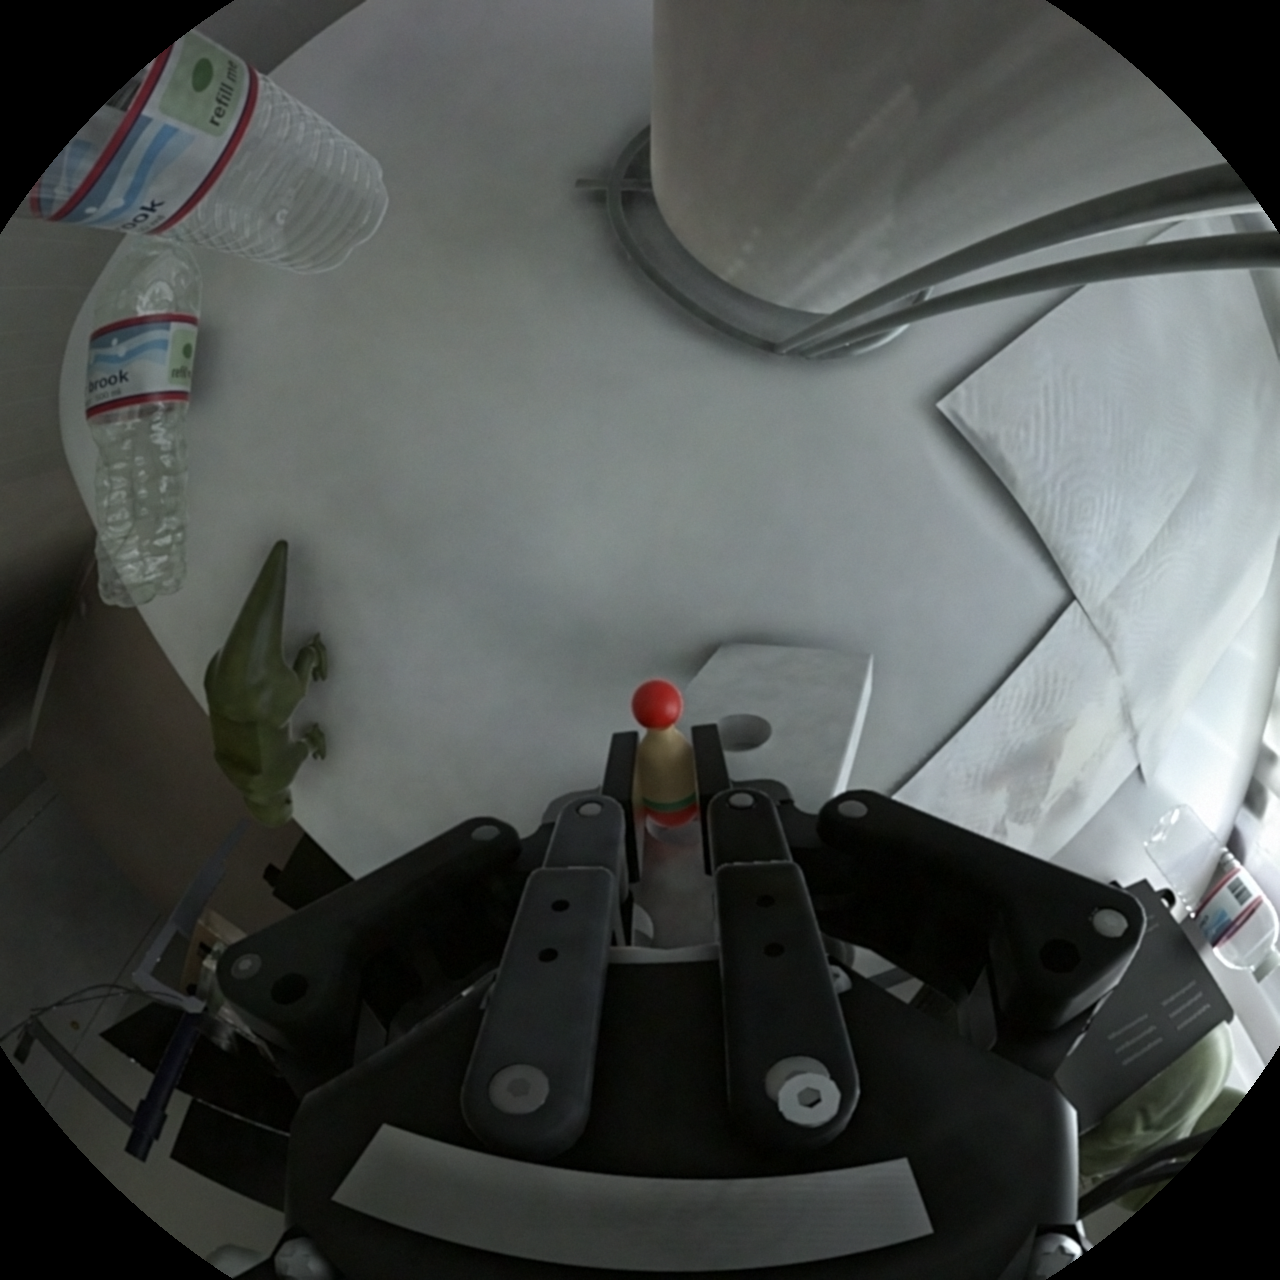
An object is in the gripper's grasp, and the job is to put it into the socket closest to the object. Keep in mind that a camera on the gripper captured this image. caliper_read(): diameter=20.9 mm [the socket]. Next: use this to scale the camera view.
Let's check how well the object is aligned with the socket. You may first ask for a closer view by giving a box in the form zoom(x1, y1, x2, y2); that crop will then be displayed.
zoom(550, 670, 840, 960)
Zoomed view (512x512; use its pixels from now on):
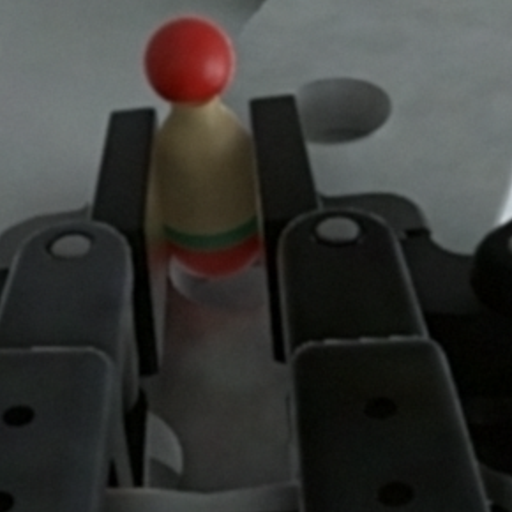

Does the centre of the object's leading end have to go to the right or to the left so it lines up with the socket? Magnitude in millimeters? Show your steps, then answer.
Leading end at (218, 251), socket at (239, 259)
Gap along the axis ≈ 0.8 mm
Pushed straight in, it lands at (219, 255)
Its miss has a component of 19.4 px to the left
Scale that way ≈ 6.73 px/mm
Offset = 19.4 / 6.73 = 2.9 mm
Answer: 2.9 mm right

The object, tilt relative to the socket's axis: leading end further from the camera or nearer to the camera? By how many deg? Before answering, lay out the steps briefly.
Leading end at (218, 251)
30 mm back along its center line: (192, 87)
If it were straight, that would be at (189, 85)
The difference has a component of 2.4 px nearer to the camera
At about 4.04 px/mm, that's 2.4 / 4.04 = 0.6 mm
Its back end leans asin(0.6 / 30) = 1° that way, so its leading end points further from the camera
Answer: 1° further

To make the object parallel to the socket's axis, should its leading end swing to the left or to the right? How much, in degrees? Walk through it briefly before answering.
Leading end at (218, 251)
30 mm back along its center line: (192, 87)
If it were straight, that would be at (189, 85)
The difference has a component of 2.0 px to the right
At about 7.63 px/mm, that's 2.0 / 7.63 = 0.3 mm
Its back end leans asin(0.3 / 30) = 1° that way, so its leading end points to the left
Answer: 1° right

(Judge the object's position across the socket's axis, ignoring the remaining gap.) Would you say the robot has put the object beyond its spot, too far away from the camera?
Yes

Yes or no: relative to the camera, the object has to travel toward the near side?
Yes

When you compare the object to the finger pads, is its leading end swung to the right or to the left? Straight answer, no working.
right
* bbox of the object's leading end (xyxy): [174, 222, 262, 282]
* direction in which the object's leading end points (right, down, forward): [0.15, 0.90, 0.41]
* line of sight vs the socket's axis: 47°
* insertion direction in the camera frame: [0.16, 0.90, 0.39]
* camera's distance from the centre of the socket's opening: 13.9 cm
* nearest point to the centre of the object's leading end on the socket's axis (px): (238, 255)
